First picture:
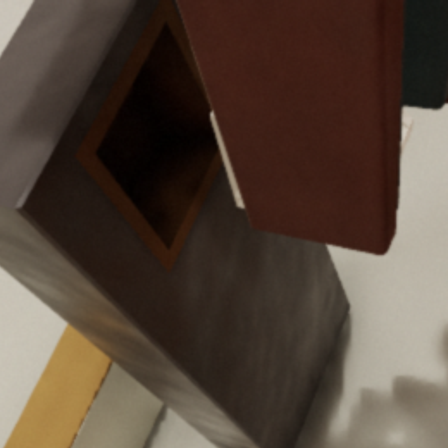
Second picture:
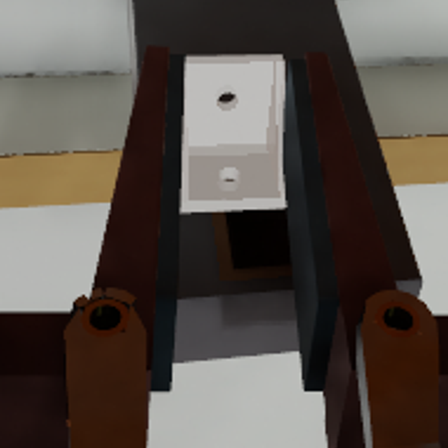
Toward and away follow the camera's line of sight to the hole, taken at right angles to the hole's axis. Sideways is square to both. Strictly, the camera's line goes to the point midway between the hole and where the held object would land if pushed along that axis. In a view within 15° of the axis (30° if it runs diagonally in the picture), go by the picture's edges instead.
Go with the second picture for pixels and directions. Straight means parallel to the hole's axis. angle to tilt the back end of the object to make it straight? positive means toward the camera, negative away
+11°
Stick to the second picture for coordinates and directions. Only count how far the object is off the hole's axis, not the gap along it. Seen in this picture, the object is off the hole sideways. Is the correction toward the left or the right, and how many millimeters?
Toward the right, 12.2 mm
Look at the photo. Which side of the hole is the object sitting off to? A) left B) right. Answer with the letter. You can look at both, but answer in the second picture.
A
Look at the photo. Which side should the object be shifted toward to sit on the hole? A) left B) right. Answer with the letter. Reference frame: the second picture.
B
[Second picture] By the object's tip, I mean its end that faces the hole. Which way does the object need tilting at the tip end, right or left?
Left
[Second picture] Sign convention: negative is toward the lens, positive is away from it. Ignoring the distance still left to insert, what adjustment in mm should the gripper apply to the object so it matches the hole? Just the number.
-2.0
